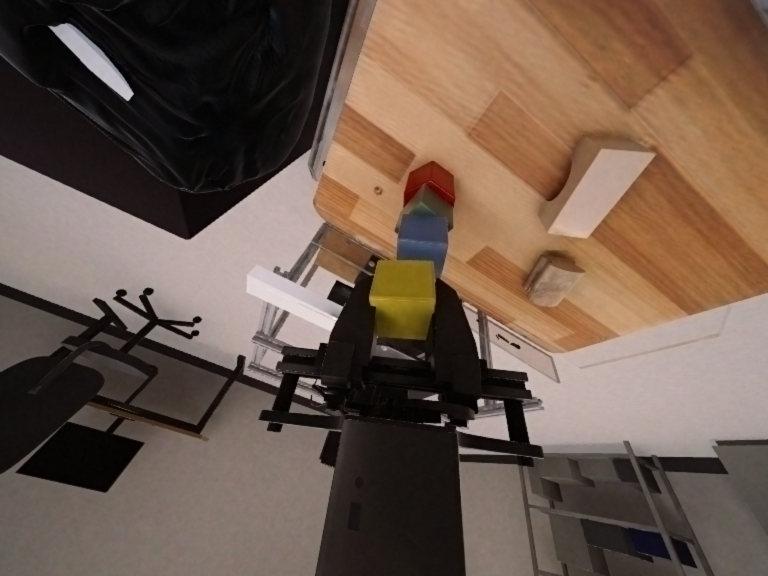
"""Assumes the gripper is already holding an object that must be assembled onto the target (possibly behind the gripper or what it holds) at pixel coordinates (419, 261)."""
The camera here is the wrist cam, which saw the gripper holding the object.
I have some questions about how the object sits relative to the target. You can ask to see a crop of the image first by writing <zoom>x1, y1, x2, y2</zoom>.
<zoom>350, 190, 510, 350</zoom>
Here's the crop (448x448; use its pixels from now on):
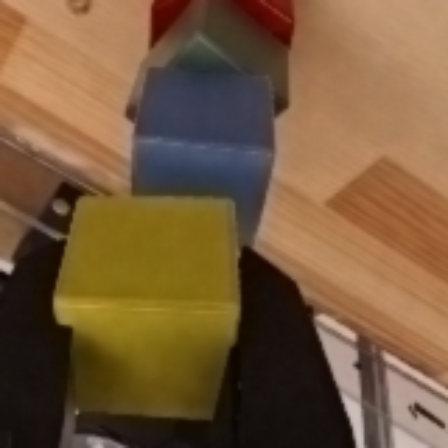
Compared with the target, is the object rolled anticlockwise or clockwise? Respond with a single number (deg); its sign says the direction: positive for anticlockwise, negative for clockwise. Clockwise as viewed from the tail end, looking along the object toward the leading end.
4
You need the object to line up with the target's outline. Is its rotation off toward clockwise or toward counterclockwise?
It's off toward counterclockwise.
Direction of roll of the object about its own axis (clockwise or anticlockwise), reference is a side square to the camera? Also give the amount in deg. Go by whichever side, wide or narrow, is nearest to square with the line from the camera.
6° anticlockwise
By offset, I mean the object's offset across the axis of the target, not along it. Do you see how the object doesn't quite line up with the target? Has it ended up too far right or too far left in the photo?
It's ended up too far left.
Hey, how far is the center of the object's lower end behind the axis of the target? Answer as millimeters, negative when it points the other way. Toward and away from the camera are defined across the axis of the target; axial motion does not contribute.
0.5
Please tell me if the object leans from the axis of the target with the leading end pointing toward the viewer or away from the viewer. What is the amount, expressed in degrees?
5° away
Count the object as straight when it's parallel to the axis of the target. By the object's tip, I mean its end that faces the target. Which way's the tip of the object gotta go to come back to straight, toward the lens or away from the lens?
Toward
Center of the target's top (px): (195, 199)
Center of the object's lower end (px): (156, 253)
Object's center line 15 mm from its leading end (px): (150, 306)
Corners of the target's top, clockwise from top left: (130, 135), (277, 151), (253, 255), (128, 238)
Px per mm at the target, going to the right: 4.6
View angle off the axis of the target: 40°
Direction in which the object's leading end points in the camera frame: [0.14, -0.67, 0.73]
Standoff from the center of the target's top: 18.0 mm
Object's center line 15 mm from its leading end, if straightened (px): (144, 310)
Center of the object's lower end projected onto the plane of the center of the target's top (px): (168, 196)
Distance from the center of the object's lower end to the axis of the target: 6.0 mm
